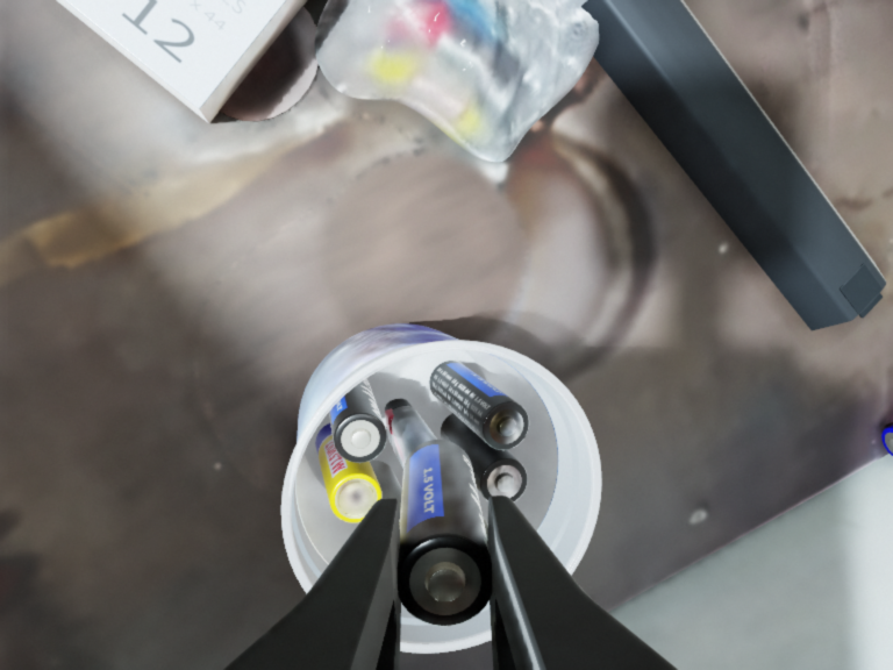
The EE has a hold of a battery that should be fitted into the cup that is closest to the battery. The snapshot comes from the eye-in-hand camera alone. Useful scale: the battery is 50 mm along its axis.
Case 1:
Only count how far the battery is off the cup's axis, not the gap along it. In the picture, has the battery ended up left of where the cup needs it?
Yes
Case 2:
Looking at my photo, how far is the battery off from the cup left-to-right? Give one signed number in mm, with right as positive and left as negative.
-9.6 mm
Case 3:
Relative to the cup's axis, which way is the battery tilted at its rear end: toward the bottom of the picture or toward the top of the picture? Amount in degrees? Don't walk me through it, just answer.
Up, 3°
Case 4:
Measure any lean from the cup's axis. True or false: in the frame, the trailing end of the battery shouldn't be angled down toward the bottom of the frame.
False
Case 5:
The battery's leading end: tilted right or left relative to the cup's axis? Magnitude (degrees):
Right, 12°
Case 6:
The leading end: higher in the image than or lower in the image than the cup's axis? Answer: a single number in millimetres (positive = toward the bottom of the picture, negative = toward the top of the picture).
-19.5
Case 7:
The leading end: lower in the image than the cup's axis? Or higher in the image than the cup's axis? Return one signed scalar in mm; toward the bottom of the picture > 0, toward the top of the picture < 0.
-19.5
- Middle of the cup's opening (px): (449, 502)
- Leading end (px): (438, 472)
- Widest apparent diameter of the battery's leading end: 69 px
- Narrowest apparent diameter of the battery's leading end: 66 px
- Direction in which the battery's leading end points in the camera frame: [-0.03, -0.14, 0.99]
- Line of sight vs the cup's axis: 27°
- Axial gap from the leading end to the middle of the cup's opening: 28.3 mm
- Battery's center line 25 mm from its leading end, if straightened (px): (470, 522)
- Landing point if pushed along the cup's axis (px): (411, 430)
